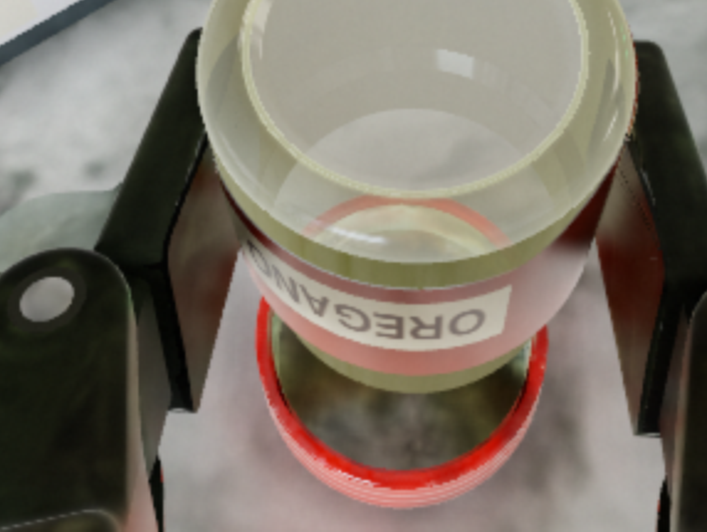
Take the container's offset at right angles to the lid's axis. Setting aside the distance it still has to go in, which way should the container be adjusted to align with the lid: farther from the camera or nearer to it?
Nearer
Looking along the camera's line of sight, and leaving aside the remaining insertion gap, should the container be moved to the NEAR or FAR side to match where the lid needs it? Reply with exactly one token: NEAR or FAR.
NEAR
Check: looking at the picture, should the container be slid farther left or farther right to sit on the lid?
Farther left
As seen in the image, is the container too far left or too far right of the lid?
Too far right
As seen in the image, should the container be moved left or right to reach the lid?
Left
